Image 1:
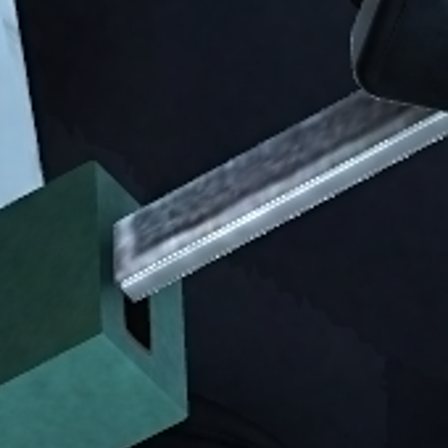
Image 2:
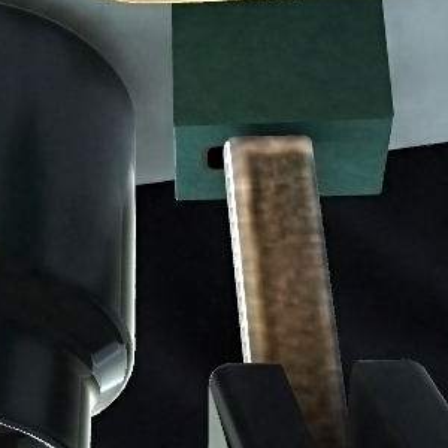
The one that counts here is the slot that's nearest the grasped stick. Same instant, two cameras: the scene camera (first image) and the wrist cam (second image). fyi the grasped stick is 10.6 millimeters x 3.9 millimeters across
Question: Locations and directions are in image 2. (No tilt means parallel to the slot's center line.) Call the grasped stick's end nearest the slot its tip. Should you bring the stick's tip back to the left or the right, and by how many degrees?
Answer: The right, 3°
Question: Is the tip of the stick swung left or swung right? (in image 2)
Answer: It's swung left.
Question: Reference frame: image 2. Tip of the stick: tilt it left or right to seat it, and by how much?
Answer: Right by 3°
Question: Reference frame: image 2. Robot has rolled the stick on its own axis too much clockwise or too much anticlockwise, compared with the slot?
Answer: clockwise
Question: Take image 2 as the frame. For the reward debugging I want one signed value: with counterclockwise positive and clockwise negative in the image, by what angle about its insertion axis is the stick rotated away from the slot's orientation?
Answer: -4°
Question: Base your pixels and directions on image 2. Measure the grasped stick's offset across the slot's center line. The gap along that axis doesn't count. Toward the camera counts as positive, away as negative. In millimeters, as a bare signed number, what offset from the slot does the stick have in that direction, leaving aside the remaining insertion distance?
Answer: 4.5
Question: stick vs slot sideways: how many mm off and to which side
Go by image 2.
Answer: 1.6 mm, right
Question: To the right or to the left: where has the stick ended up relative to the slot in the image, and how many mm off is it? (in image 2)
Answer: To the right, 1.6 mm
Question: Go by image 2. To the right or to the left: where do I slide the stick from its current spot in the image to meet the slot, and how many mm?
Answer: To the left, 1.6 mm
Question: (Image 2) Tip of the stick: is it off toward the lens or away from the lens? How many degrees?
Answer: Toward the lens, 2°
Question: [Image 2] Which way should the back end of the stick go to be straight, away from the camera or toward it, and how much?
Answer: Toward the camera, 2 degrees.
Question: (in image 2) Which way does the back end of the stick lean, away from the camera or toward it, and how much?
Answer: Away from the camera, 2 degrees.
